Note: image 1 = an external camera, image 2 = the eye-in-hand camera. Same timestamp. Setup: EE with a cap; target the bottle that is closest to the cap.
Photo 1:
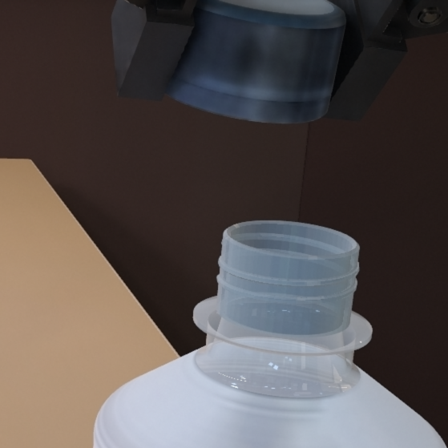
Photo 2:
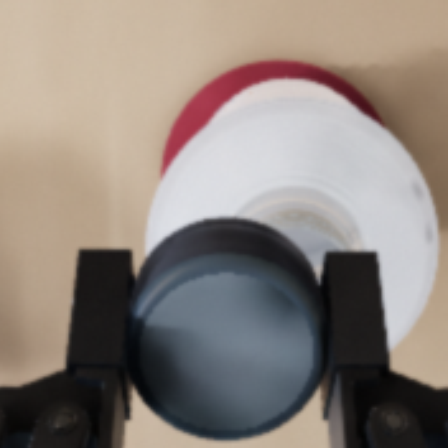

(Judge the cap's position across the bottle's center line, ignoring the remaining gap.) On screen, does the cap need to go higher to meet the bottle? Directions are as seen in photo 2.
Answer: No
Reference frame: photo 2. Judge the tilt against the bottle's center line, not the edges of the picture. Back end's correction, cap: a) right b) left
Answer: b
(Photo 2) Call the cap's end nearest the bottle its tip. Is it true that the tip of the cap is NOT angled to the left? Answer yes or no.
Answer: no
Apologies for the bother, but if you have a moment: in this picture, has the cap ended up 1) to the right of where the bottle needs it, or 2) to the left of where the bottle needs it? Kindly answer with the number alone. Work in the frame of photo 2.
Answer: 2
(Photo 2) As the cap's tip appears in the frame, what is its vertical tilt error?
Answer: Tip tilted up
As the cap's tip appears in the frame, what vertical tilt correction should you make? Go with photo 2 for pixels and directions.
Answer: Tip tilted down
